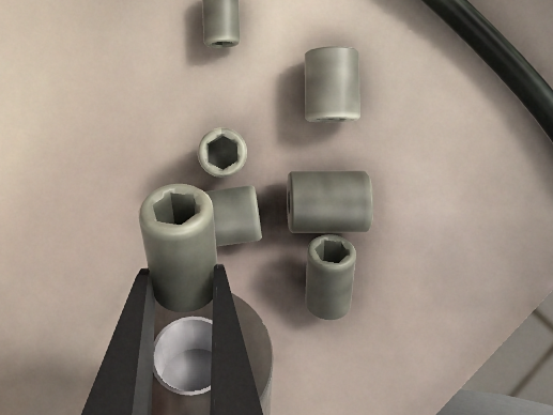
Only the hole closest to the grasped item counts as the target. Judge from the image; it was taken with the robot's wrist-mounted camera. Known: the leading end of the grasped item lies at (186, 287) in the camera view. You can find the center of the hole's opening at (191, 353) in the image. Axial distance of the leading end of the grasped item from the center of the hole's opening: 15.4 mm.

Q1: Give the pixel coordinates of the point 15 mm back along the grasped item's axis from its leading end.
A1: (176, 214)
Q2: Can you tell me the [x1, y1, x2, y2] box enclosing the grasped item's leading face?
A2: [153, 261, 219, 315]
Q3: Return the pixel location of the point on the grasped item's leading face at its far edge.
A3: (182, 262)
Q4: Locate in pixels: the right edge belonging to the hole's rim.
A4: (229, 347)
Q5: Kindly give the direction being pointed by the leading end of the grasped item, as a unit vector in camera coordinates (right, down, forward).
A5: [0.04, 0.80, 0.60]
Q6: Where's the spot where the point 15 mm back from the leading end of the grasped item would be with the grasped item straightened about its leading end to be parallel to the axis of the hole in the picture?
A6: (177, 222)
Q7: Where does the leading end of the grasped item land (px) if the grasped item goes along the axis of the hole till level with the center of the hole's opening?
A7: (192, 340)
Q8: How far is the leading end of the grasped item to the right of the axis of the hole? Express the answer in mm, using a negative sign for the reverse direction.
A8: 0
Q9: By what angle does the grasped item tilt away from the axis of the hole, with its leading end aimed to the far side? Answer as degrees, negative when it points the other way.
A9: -5
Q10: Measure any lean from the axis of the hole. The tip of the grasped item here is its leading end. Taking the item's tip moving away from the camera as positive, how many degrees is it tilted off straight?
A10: -5°
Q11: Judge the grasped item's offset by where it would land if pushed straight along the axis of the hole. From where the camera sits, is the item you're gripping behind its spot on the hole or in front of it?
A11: Behind
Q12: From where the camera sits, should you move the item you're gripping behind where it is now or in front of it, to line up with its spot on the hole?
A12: In front
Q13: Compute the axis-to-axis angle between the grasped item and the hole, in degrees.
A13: 5 degrees
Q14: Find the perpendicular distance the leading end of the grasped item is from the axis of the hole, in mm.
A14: 2 mm
